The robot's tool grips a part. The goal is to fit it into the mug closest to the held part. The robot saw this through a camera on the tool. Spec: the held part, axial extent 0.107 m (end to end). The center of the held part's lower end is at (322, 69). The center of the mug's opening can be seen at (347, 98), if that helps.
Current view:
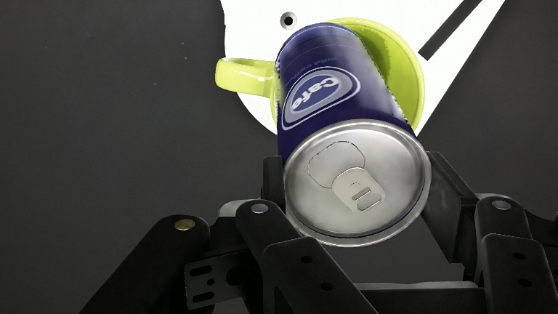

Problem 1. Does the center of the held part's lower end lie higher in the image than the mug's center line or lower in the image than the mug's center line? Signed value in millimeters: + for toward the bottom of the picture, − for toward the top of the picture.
-16.1
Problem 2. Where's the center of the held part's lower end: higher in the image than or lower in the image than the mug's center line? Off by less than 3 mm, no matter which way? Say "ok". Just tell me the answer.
higher
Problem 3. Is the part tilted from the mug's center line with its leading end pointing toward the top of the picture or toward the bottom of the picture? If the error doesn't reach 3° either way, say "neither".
up
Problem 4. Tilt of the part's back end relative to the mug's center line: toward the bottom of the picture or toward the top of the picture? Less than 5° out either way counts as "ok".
down
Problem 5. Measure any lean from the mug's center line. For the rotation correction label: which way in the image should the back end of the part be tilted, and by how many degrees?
Left, 3°
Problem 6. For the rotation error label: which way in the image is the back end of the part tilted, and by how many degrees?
Right, 3°
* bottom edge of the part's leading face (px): (319, 113)
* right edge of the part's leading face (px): (370, 69)
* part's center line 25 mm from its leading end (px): (327, 89)
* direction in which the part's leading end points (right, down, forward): [-0.03, -0.53, 0.85]
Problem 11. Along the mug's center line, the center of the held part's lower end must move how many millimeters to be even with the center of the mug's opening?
Can't tell exactly from nearly end-on: about 0 to 17 mm. A side view would settle it.
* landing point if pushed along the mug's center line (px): (320, 68)
